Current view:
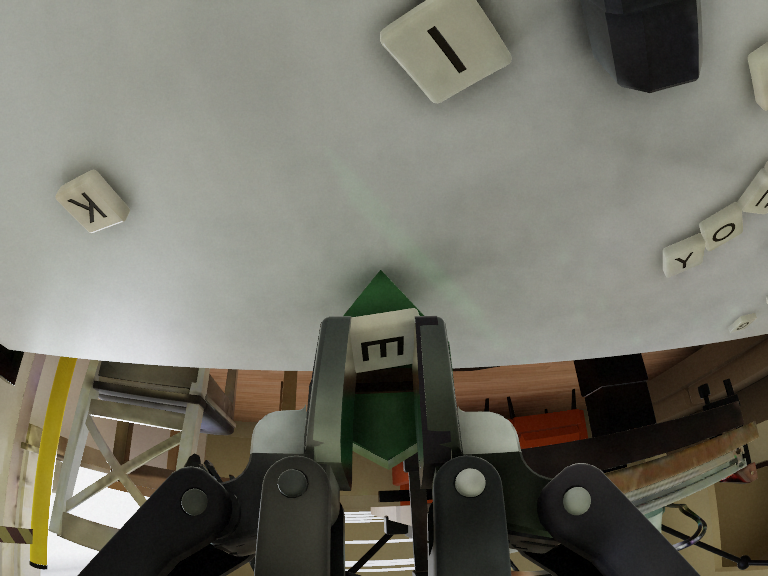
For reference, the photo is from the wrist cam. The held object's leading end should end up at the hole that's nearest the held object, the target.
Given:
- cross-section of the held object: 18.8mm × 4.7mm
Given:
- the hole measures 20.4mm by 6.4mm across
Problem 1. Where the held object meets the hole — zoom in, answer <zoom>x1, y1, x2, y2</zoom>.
<zoom>300, 290, 440, 430</zoom>
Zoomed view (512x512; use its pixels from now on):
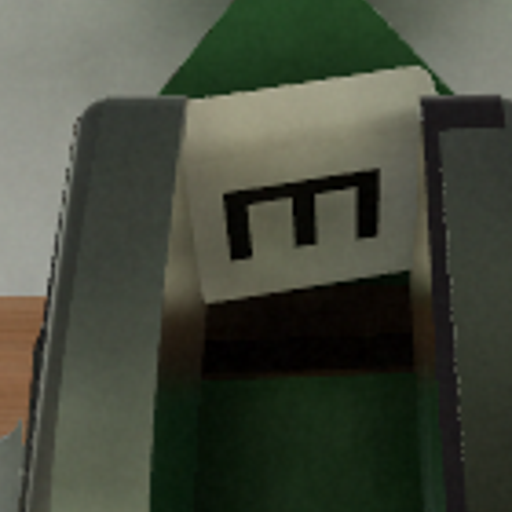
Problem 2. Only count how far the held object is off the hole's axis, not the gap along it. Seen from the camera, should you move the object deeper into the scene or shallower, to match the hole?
Shallower
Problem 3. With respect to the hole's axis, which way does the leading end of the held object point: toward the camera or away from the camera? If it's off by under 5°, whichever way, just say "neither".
toward
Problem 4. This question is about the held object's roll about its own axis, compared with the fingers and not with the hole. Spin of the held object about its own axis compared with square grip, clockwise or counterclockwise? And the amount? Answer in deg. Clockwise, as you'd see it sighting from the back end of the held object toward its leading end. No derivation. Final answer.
counterclockwise, 11°
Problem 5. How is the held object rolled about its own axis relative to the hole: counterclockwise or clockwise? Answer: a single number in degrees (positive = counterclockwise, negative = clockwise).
9
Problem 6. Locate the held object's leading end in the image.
(310, 266)
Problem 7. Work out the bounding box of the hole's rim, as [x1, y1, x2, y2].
[178, 287, 443, 374]
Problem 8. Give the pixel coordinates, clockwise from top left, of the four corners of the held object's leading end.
(186, 261), (421, 222), (435, 270), (194, 311)
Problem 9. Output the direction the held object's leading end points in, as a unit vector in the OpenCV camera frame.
[0.03, 0.72, 0.69]
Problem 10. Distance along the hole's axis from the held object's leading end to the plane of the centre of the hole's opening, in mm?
2.8 mm
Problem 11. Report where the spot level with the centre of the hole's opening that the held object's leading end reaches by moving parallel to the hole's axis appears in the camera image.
(311, 278)
